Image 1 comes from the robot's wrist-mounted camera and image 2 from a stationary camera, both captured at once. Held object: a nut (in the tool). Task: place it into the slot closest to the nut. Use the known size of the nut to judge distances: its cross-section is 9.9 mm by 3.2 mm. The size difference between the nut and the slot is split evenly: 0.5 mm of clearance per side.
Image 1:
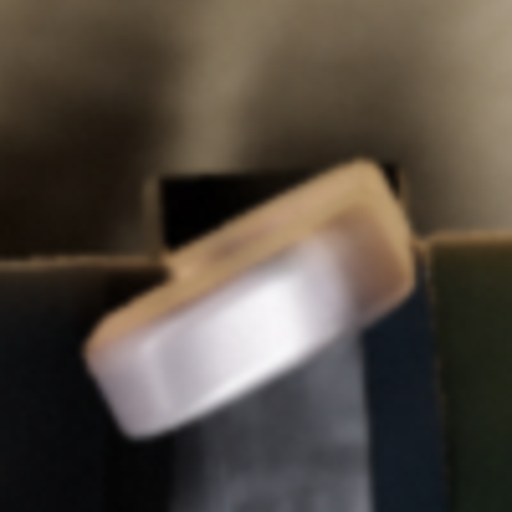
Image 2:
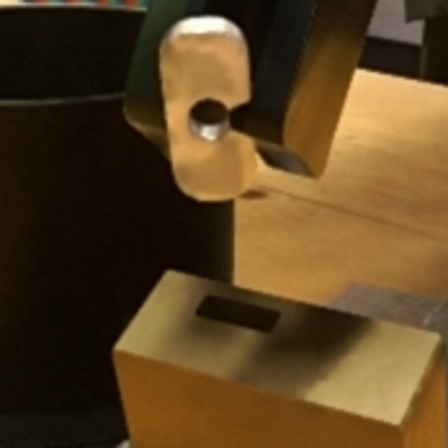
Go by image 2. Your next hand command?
Twist the nut 25° clockwise, as seen from its rear end. Then slide it straight in.

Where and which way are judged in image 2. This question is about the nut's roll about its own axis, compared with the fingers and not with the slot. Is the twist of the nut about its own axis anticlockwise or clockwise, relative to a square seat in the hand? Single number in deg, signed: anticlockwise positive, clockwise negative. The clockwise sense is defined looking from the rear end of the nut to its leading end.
25
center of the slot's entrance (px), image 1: (275, 222)
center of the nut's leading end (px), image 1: (271, 251)
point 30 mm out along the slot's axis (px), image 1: (261, 286)
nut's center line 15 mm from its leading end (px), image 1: (254, 298)
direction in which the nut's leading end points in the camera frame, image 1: [0.05, -0.04, 1.00]
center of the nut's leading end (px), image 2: (218, 193)
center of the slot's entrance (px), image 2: (237, 313)
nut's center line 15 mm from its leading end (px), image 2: (207, 91)
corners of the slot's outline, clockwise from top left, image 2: (206, 293), (283, 312), (269, 334), (192, 315)
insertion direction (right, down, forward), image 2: [0.15, 0.79, 0.59]
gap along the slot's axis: 20 mm
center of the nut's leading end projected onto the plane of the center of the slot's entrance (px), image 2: (235, 315)
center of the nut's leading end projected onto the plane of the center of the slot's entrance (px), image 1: (279, 213)
